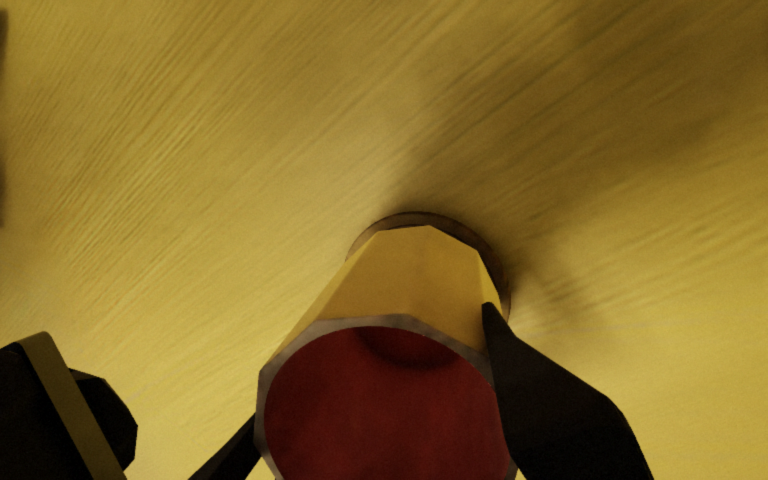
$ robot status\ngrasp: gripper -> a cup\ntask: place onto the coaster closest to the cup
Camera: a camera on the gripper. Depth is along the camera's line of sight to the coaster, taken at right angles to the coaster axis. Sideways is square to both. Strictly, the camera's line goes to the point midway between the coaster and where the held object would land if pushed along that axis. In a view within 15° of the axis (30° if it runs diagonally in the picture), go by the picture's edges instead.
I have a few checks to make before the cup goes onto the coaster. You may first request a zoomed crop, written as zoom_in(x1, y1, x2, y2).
zoom_in(220, 80, 620, 480)
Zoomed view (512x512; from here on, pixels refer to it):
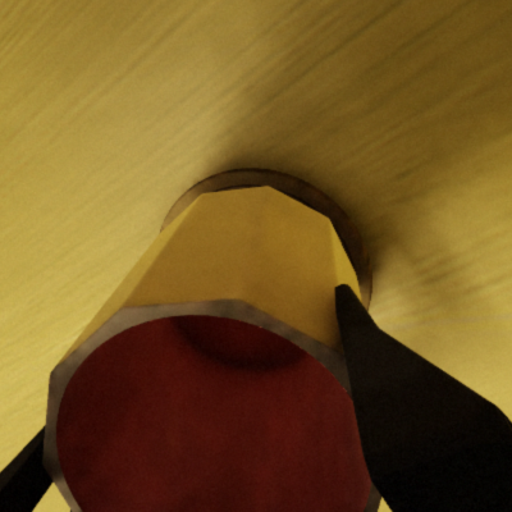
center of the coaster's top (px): [256, 277]
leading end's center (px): [250, 283]
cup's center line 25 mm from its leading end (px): [243, 311]
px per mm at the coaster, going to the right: 2.3
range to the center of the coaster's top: 26.6 cm
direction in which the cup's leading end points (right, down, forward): [0.16, -0.28, 0.95]
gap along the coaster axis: 24 mm
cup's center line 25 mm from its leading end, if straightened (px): [230, 315]
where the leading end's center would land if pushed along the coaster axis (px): [265, 257]

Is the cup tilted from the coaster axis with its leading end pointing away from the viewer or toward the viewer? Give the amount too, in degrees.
9° away

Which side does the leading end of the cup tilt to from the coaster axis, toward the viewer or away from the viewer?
away

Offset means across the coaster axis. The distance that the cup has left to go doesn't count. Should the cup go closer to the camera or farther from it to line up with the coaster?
Farther

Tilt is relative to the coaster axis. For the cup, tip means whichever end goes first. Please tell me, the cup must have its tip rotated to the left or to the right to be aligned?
To the right.

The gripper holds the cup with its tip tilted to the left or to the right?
The tip is tilted to the left.
